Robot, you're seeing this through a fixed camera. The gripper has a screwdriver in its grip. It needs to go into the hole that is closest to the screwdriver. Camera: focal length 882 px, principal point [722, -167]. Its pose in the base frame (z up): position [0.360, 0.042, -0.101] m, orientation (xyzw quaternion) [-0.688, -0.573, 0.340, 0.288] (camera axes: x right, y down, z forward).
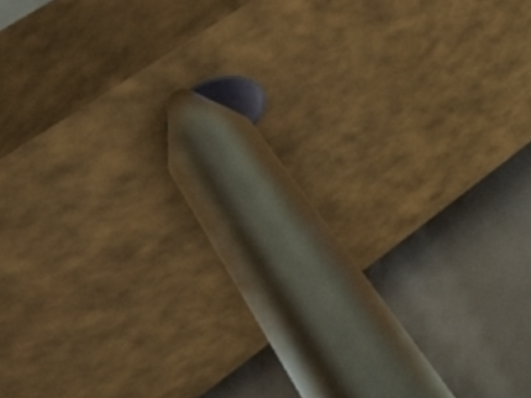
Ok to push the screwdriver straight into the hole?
Not yet. Swing the screwdriver's rear end 10° left and 4° to the far side, pivoting on its leading end. Shift the screwdriver 2.4 mm right and 4.0 mm to the far side. Then push it straight in.
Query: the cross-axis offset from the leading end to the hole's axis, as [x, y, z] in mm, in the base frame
[-0.6, 1.1, -4.5]
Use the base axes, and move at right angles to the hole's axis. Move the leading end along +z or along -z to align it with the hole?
-z
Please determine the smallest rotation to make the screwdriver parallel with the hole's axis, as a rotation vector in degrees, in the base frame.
[-1, 2, -10]
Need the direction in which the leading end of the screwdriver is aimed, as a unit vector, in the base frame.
[-0.76, -0.65, -0.03]
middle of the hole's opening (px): [217, 112]
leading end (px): [180, 99]
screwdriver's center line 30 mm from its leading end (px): [334, 328]
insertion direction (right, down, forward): [-0.59, -0.42, 0.69]
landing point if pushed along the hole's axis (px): [177, 90]
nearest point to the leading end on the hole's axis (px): [220, 121]
